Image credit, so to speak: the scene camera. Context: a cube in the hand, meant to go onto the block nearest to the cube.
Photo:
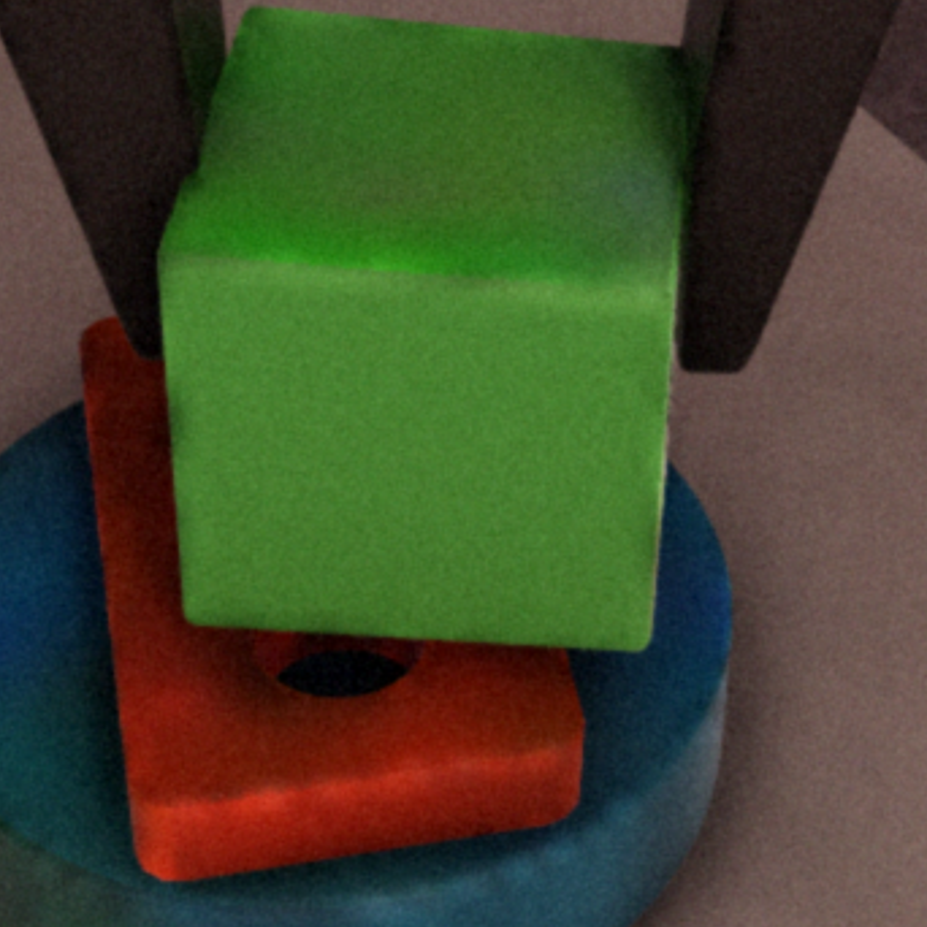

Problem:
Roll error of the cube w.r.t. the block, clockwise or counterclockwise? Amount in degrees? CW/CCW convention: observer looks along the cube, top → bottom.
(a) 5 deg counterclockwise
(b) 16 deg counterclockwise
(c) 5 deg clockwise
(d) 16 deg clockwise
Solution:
d

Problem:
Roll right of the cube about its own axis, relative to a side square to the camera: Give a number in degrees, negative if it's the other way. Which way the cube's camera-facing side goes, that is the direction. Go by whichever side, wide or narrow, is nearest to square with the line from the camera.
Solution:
-6

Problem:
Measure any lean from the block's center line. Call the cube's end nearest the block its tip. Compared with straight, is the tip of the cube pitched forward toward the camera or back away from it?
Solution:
The tip is pitched forward toward the camera.

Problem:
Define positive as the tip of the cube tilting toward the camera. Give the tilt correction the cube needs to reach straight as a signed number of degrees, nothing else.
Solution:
-4

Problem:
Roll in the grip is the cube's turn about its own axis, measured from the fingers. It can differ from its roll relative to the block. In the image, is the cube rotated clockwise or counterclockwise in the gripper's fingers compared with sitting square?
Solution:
clockwise

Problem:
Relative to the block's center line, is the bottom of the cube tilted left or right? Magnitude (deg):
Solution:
1 deg left

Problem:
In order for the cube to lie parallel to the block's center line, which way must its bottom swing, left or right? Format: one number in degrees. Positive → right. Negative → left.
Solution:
+1
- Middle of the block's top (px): (319, 516)
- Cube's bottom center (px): (445, 500)
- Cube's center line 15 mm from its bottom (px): (446, 309)
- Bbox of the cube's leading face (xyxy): [181, 357, 672, 659]
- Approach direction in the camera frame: [-0.17, 0.74, 0.65]
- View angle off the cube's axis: 50 deg
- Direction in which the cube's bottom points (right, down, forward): [-0.16, 0.79, 0.60]
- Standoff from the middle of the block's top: 1 mm
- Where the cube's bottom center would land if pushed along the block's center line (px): (445, 514)
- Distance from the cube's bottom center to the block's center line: 8 mm
